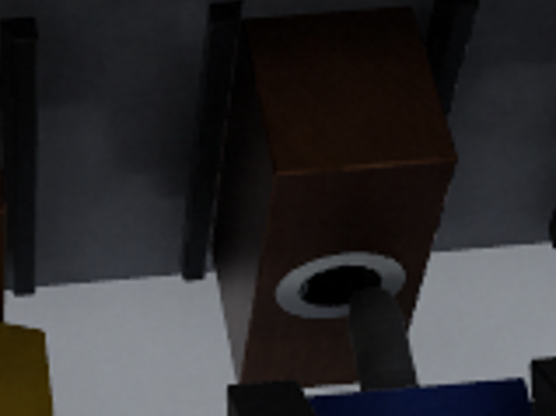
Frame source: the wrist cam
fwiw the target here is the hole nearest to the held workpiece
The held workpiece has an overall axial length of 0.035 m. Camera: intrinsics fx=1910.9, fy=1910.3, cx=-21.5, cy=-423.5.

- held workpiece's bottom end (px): (369, 294)
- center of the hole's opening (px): (340, 286)
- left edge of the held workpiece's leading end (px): (345, 298)
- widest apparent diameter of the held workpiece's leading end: 49 px
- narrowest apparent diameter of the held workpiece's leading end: 16 px
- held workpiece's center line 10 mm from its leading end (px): (390, 391)
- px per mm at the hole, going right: 9.4

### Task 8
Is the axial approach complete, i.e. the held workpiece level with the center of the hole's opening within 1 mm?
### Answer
yes
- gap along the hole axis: 1 mm
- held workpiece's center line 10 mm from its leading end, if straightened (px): (392, 385)
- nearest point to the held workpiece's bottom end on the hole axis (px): (341, 291)
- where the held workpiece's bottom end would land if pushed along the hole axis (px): (368, 288)

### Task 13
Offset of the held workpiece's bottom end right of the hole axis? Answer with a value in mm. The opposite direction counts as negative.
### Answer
3

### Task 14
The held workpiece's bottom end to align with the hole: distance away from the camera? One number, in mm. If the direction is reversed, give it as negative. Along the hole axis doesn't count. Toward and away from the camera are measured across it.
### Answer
-2

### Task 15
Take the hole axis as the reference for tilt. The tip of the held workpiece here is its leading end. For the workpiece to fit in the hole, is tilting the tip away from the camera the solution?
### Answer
Yes

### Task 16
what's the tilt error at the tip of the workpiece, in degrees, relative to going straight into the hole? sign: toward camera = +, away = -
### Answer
+8°
